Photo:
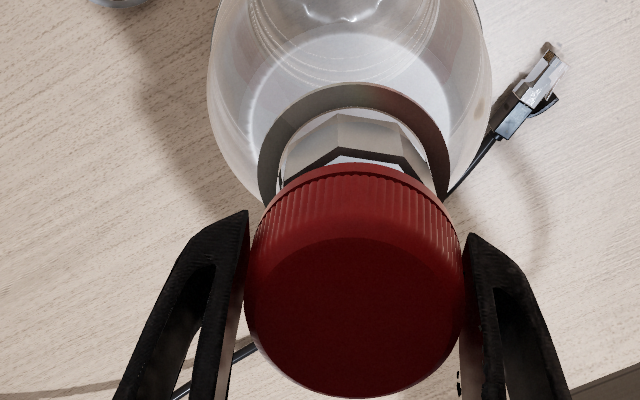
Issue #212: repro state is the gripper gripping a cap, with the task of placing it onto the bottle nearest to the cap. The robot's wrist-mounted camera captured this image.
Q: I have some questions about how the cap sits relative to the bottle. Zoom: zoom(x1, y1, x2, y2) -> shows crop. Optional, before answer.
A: zoom(220, 80, 510, 370)
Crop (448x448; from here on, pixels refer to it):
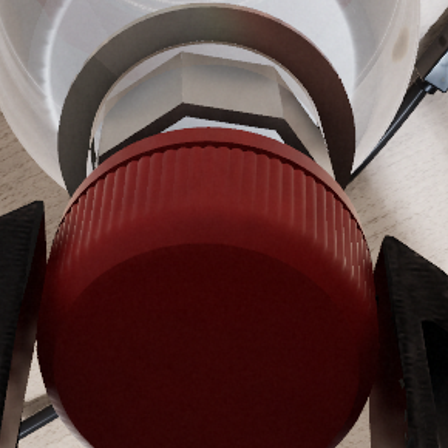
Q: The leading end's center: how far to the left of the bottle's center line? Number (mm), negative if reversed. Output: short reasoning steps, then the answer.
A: Leading end at (210, 268), bottle at (210, 218)
Gap along the axis ≈ 4.1 mm
Pushed straight on, it lands at (208, 246)
Its miss has a component of 3.2 px to the left
Scale that way ≈ 9.98 px/mm
Offset = 3.2 / 9.98 = 0.3 mm
So: 0.3
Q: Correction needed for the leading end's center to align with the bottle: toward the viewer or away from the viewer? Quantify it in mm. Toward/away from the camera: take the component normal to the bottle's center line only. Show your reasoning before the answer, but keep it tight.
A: Leading end at (210, 268), bottle at (210, 218)
Gap along the axis ≈ 4.1 mm
Pushed straight on, it lands at (208, 246)
Its miss has a component of 28.4 px away from the viewer
Scale that way ≈ 8.64 px/mm
Offset = 28.4 / 8.64 = 3.3 mm
So: 3.3 mm toward
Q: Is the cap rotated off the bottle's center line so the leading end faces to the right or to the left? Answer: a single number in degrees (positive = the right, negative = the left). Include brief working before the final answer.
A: Leading end at (210, 268)
10 mm back along its center line: (207, 327)
If it were straight, that would be at (213, 326)
The difference has a component of 6.0 px to the left
At about 11.06 px/mm, that's 6.0 / 11.06 = 0.5 mm
Its back end leans asin(0.5 / 10) = 3° that way, so its leading end points to the right
So: 3
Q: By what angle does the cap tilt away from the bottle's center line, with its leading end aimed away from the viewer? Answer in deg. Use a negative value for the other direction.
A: 0
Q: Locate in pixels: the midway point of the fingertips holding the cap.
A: (211, 262)
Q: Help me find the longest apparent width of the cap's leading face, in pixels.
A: 314
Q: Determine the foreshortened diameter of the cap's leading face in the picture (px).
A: 266
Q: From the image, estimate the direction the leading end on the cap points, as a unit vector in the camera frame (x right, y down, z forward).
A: [0.07, -0.47, 0.88]
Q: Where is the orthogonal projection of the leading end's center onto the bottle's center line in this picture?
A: (211, 239)
